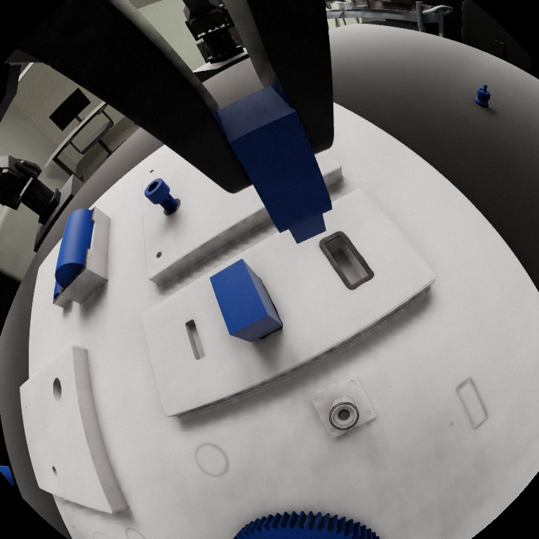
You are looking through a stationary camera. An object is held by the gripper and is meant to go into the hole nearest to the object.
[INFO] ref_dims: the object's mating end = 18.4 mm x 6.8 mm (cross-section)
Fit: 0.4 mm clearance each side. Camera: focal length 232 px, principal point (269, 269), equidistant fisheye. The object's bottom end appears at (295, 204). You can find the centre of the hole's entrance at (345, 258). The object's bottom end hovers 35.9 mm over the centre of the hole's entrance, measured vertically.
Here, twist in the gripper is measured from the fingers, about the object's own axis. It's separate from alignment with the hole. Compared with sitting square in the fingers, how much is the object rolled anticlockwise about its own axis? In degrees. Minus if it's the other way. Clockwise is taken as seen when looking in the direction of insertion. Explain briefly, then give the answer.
Across its lower end, its midline runs from (282, 210) to (309, 198)
Square in the fingers, that would run from (281, 210) to (309, 198)
So it's rolled about 1° anticlockwise
So: 1
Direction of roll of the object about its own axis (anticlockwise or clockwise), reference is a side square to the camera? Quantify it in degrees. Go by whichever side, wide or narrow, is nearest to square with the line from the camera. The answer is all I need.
Anticlockwise, 3°
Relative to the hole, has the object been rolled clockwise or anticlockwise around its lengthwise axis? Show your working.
Across its lower end, its midline runs from (282, 210) to (309, 198)
Matched to the hole, that would run from (282, 212) to (308, 196)
So it's rolled about 8° clockwise
So: Clockwise
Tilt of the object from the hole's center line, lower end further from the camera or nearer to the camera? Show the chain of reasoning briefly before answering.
If it were straight, the object would be seen about 42° from end-on
It's seen about 34° from end-on
Its upper end leans 42 - 34 = 8° nearer to the camera, so its lower end points further from the camera
So: Further
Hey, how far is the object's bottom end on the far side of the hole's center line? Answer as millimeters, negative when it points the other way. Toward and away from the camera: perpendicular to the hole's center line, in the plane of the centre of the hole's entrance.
-2.5
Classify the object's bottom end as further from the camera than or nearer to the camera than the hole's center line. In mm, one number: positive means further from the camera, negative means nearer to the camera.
-2.5
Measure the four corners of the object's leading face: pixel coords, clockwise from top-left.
(269, 183), (293, 171), (326, 230), (297, 244)
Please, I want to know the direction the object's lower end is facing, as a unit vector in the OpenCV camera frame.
[0.31, 0.27, 0.91]
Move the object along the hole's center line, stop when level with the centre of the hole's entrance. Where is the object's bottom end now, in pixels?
(315, 269)
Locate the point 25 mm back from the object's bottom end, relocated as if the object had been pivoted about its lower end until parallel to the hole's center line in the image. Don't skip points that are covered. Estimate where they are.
(259, 105)
